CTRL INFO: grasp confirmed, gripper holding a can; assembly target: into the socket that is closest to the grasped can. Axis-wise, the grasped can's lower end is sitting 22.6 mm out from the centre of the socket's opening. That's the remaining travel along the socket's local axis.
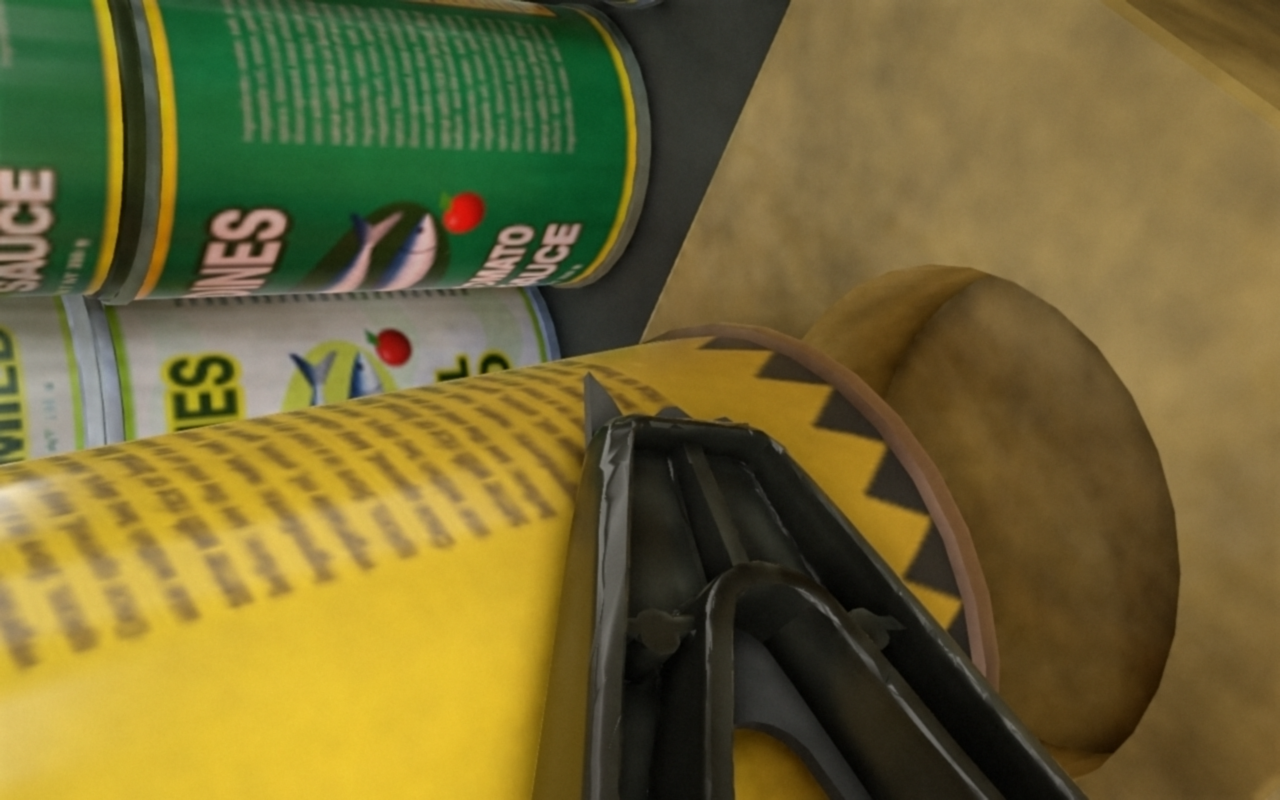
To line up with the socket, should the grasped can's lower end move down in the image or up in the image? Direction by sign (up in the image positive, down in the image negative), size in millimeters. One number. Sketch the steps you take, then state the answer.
Leading end at [754, 604], socket at [934, 531]
Gap along the axis ≈ 22.6 mm
Pushed straight in, it lands at [918, 566]
Its miss has a component of 30.9 px down in the image
Scale that way ≈ 9.77 px/mm
Offset = 30.9 / 9.77 = 3.2 mm
=> 3.2
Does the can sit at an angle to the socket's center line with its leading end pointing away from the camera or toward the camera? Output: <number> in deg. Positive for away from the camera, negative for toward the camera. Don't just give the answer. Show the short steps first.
If it were straight, the can would be seen about 51° from end-on
It's seen about 47° from end-on
Its back end leans 51 - 47 = 4° toward the camera, so its leading end points away from the camera
=> 4
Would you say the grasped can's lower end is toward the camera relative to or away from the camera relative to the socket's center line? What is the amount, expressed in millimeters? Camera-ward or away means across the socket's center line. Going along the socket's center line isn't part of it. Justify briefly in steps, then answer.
Leading end at [754, 604], socket at [934, 531]
Gap along the axis ≈ 22.6 mm
Pushed straight in, it lands at [918, 566]
Its miss has a component of 23.6 px away from the camera
Scale that way ≈ 7.13 px/mm
Offset = 23.6 / 7.13 = 3.3 mm
=> Away, 3.3 mm
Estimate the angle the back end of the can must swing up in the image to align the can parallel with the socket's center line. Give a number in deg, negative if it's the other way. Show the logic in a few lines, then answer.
Leading end at [754, 604]
30 mm back along its center line: [495, 706]
If it were straight, that would be at [472, 668]
The difference has a component of 41.1 px down in the image
At about 12.72 px/mm, that's 41.1 / 12.72 = 3.2 mm
Its back end leans asin(3.2 / 30) = 6° that way, so its leading end points up in the image
=> 6
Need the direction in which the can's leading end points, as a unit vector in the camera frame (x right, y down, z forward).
[0.74, -0.17, 0.65]
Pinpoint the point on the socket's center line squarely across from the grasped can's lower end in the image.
[768, 566]
